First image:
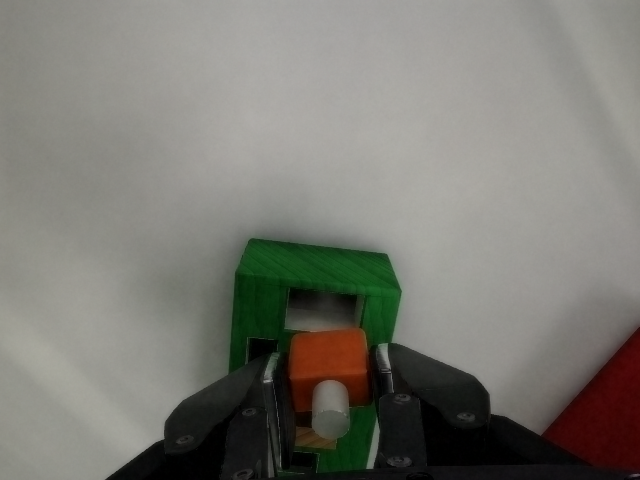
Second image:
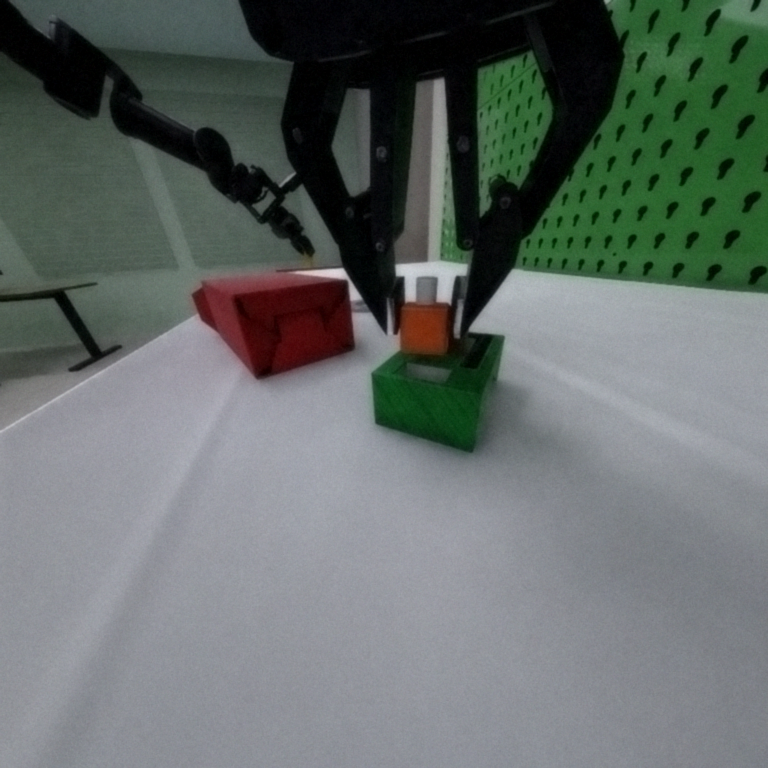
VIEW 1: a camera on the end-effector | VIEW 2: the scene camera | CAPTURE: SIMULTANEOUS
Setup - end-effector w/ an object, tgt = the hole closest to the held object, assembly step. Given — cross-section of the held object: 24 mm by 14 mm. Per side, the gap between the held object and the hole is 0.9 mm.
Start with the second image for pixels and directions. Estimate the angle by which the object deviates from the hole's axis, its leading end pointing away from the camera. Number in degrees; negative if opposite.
-1
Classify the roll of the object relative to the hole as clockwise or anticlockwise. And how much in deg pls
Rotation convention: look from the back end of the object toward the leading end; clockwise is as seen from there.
14 degrees anticlockwise
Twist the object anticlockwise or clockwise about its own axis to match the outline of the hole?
Clockwise
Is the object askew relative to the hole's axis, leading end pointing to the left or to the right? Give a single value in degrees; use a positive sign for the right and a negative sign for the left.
-1
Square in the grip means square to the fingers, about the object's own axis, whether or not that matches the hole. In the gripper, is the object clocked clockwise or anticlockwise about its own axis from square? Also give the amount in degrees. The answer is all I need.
0 degrees
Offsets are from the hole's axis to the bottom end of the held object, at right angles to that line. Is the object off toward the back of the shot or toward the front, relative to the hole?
Toward the back
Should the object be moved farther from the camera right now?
No
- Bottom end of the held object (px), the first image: (329, 345)
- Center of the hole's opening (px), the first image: (324, 313)
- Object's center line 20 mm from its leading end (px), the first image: (330, 384)
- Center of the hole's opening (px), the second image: (423, 371)
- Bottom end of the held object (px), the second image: (423, 350)
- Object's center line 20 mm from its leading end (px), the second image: (425, 312)
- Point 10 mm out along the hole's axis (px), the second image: (423, 353)
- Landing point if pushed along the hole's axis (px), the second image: (423, 365)
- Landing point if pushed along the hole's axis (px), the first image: (329, 331)
